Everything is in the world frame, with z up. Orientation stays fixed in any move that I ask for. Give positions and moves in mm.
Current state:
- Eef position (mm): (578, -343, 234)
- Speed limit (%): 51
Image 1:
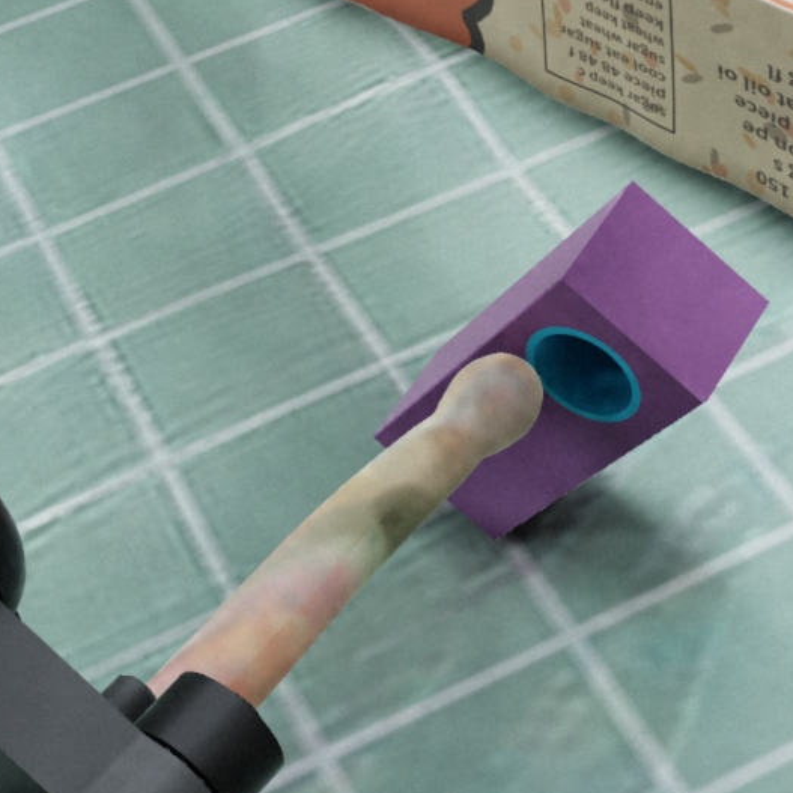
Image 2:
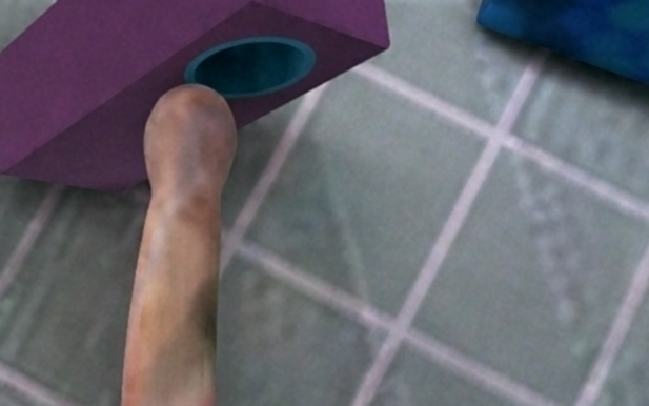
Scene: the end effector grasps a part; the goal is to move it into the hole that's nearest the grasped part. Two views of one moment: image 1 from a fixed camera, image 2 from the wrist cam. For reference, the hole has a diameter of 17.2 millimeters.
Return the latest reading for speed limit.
51%
